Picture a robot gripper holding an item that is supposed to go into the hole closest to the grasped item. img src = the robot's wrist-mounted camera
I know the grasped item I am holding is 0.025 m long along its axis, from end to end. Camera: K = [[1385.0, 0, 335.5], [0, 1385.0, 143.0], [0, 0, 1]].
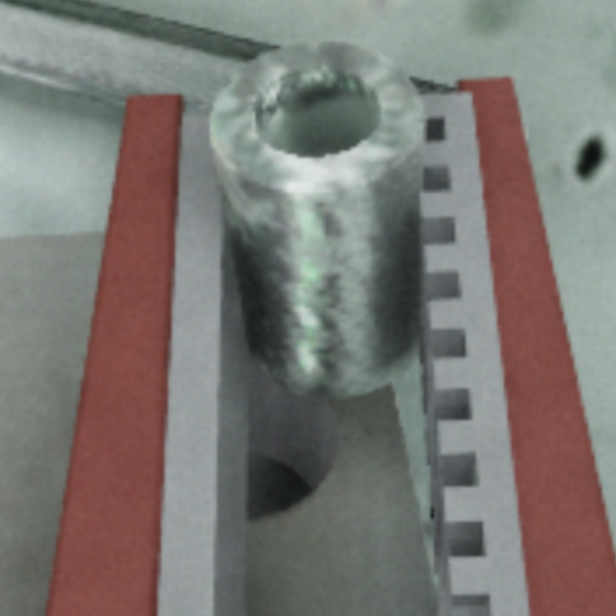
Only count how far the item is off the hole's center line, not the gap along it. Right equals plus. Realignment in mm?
-8 mm

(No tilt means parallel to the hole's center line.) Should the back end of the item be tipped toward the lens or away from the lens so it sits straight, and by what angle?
Away from the lens, 7°

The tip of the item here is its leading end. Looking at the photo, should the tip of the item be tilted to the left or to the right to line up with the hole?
To the left.

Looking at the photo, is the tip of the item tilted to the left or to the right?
To the right.

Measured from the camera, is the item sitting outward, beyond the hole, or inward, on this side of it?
Outward

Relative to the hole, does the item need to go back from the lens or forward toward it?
Forward toward the lens, 1 mm.
